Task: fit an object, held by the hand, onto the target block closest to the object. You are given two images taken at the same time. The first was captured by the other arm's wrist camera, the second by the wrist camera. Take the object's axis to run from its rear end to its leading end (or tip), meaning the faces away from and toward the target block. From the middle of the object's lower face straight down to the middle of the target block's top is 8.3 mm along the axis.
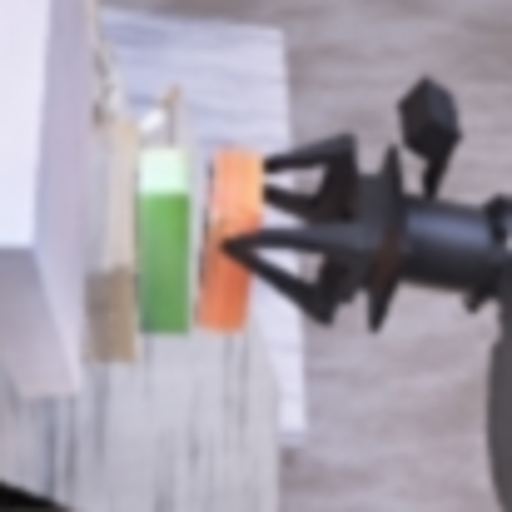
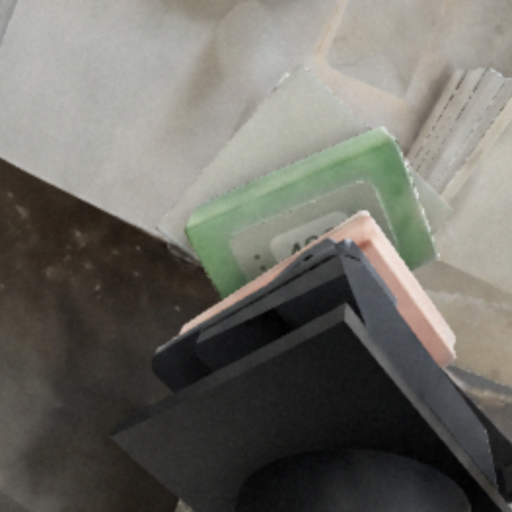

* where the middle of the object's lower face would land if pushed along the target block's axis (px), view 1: [190, 238]
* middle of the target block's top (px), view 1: [190, 240]
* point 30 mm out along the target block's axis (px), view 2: [320, 279]
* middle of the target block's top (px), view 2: [315, 246]
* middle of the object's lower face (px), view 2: [311, 324]
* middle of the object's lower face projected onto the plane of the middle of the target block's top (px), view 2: [310, 314]
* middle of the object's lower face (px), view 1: [203, 238]
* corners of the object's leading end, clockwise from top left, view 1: [213, 146], [208, 212], [193, 328], [199, 261]
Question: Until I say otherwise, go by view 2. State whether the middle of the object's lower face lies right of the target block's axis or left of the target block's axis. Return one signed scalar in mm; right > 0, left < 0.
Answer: -6
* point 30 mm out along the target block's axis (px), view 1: [241, 240]
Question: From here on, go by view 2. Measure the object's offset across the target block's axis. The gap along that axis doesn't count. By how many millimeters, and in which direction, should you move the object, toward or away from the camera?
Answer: 32 mm toward the camera
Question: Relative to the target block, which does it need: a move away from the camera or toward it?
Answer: toward
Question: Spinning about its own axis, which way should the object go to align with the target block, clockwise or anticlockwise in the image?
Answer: It should go clockwise.
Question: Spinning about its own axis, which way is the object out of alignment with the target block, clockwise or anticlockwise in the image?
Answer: It's out anticlockwise.
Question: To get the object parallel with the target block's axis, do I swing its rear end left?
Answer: no
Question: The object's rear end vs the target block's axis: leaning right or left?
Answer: left
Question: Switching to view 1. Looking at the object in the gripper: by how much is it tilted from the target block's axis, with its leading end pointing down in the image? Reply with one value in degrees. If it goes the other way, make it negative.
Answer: -6
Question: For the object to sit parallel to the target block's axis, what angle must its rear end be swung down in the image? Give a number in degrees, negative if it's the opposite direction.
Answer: -6
